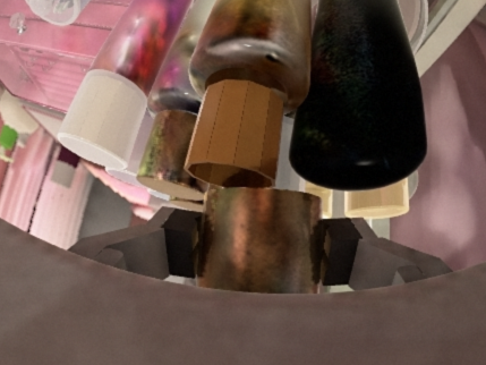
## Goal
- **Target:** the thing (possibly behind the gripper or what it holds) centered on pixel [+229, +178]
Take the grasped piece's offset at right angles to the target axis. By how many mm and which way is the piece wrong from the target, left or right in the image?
12.8 mm right
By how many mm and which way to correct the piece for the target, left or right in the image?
12.8 mm left
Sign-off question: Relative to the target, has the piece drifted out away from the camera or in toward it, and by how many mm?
In toward the camera, 4.2 mm
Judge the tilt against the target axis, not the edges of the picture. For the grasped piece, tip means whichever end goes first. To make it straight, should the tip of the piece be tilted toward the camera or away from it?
The tip should be tilted 2° away from the camera.
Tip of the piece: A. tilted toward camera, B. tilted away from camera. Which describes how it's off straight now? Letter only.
A
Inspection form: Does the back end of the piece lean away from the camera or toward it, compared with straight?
The back end leans 2° away from the camera.
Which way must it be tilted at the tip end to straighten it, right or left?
right
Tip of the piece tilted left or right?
Left
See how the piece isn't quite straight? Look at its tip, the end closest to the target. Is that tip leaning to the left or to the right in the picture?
Left
